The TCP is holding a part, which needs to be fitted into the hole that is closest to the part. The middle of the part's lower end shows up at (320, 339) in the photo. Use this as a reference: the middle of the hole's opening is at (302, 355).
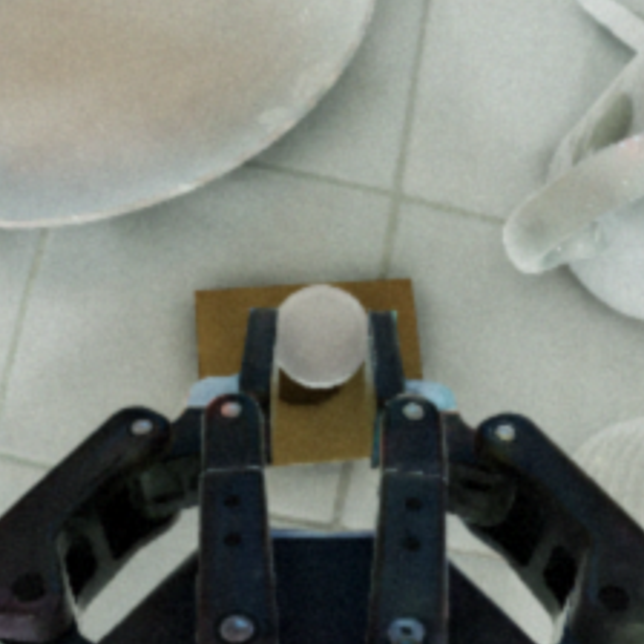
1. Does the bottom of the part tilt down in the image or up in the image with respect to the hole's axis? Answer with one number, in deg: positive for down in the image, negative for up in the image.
-6
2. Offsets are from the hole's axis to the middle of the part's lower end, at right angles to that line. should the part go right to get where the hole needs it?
no
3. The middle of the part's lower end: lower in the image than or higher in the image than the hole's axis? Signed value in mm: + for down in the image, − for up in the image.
0.5
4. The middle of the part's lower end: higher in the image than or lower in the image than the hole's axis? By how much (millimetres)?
lower, 0.5 mm
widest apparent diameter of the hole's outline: 102 px
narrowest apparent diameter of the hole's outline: 100 px
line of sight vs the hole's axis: 11°
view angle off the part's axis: 6°
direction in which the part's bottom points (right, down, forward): [0.02, 0.08, 1.00]
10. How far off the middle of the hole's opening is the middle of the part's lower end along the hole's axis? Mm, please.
Unclear when looking along the axis: about 19 to 44 mm. A side view would help.
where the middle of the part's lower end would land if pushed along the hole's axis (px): (310, 356)
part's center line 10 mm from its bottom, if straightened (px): (324, 331)
